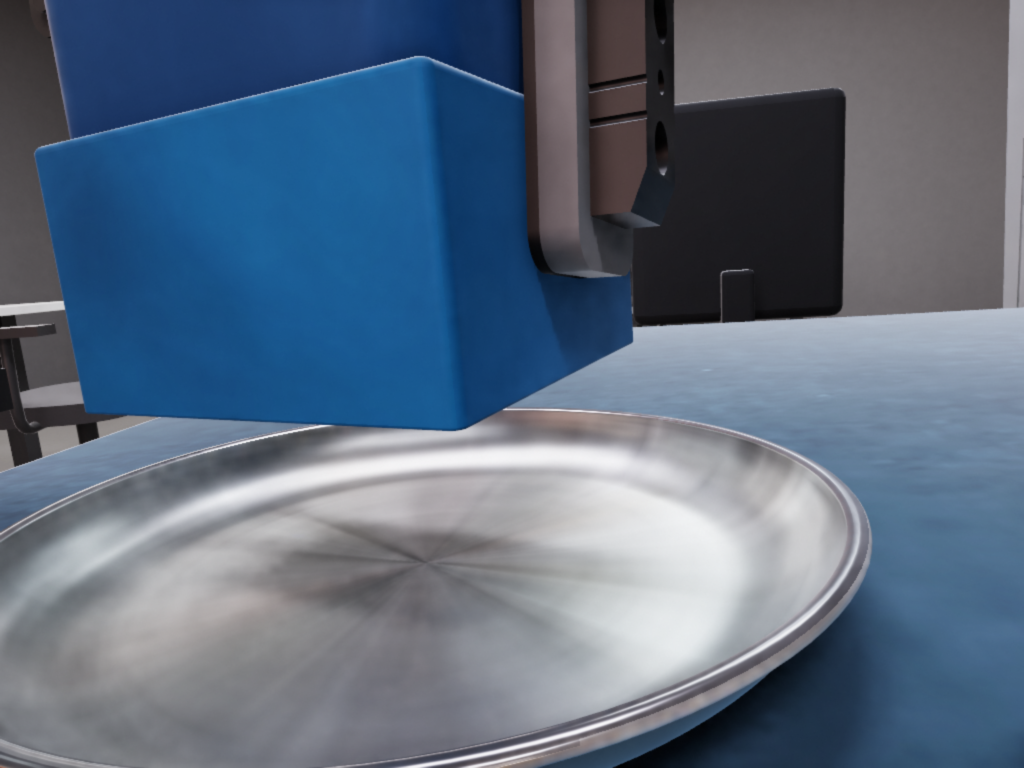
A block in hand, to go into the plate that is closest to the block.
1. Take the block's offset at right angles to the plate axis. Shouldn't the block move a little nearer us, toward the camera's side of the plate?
No
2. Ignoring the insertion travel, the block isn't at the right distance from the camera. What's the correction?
Move it farther from the camera.
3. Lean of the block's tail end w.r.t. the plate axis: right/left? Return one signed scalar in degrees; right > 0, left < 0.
-1
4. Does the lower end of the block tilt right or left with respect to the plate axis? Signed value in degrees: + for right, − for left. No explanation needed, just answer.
1
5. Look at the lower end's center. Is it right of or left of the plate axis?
left
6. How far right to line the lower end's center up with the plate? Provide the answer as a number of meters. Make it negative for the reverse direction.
0.0026
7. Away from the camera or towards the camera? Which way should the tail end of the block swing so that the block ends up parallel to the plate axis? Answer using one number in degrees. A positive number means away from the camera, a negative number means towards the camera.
0
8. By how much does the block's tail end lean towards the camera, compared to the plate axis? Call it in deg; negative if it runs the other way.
0
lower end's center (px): (391, 373)
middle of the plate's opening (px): (419, 493)
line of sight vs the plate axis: 72°
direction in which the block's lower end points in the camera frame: [0.08, 0.98, 0.18]
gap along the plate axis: 0.0223 m
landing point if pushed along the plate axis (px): (404, 505)
